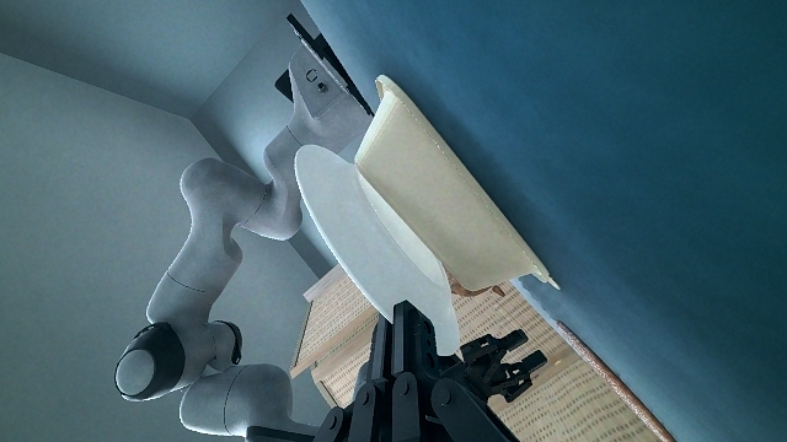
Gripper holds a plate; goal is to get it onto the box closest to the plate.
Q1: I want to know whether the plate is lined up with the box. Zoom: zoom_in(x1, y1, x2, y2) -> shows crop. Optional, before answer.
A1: zoom_in(330, 110, 560, 340)
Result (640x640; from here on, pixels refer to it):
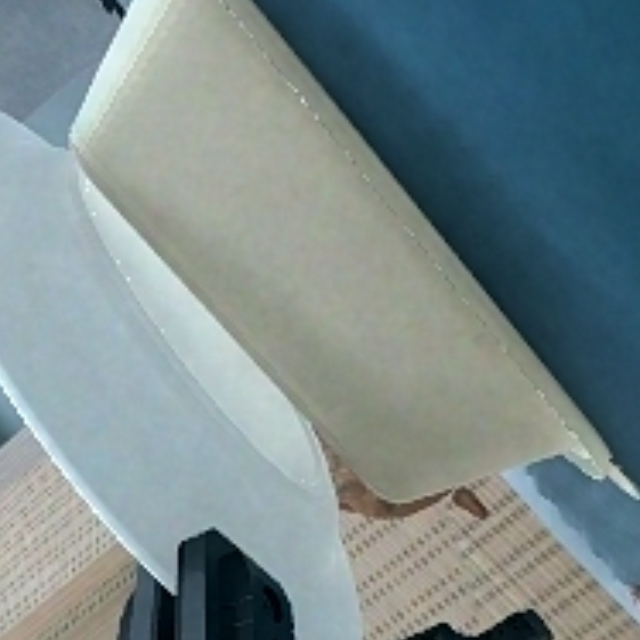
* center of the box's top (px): [227, 311]
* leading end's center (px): [211, 321]
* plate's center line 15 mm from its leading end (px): [174, 348]
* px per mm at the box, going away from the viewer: 0.3
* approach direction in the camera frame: [0.75, -0.65, -0.16]
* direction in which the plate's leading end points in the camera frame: [0.78, -0.59, -0.21]
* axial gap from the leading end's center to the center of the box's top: 6 mm
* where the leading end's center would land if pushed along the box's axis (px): [226, 308]
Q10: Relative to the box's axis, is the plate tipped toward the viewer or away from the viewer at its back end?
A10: away
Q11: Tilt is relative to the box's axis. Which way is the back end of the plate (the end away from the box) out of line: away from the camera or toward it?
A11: Away from the camera
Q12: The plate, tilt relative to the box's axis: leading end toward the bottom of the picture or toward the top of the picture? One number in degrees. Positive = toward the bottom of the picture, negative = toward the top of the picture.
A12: 4
